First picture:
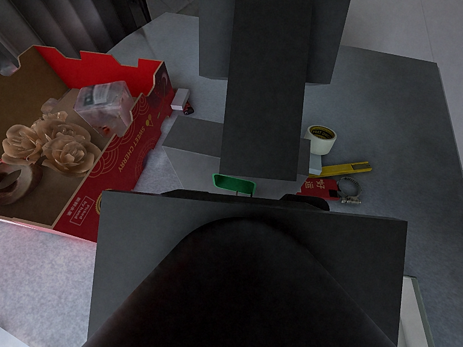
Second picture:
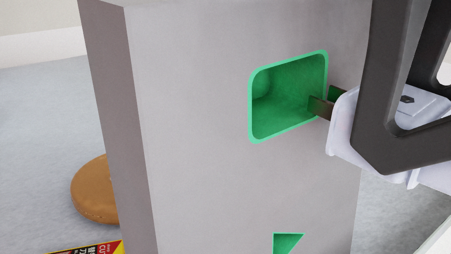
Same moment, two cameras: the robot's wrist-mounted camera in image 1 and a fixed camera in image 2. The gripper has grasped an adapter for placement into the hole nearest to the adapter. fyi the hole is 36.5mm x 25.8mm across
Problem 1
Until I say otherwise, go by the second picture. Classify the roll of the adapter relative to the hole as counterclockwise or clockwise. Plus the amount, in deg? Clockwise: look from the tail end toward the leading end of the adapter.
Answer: 0°
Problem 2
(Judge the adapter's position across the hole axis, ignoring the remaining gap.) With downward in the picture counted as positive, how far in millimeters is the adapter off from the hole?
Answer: -3 mm
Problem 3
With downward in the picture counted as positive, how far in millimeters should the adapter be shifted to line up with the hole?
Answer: +3 mm
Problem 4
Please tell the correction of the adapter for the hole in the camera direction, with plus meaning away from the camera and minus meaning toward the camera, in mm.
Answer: -11 mm
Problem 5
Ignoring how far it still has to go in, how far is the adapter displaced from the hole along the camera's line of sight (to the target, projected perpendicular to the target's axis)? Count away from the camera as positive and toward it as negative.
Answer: +11 mm
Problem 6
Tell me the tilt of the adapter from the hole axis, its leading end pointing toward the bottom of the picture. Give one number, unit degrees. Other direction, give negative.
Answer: -2
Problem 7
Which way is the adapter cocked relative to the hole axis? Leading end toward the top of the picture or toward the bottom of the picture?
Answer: Up
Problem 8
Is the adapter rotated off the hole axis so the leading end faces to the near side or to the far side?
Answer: Near side
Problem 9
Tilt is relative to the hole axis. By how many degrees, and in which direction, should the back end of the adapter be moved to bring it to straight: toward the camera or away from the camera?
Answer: 9°, toward the camera
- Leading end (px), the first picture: (244, 192)
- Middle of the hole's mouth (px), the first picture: (233, 184)
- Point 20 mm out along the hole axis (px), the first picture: (228, 204)
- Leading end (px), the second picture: (318, 97)
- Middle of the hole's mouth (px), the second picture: (290, 95)
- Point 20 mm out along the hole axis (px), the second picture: (334, 113)
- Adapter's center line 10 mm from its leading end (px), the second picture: (342, 107)
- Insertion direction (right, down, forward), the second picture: [-0.61, -0.34, 0.72]
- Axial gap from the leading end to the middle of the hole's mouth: 4 mm
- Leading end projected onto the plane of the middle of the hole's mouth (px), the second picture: (310, 94)
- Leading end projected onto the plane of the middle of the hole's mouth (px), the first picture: (245, 188)
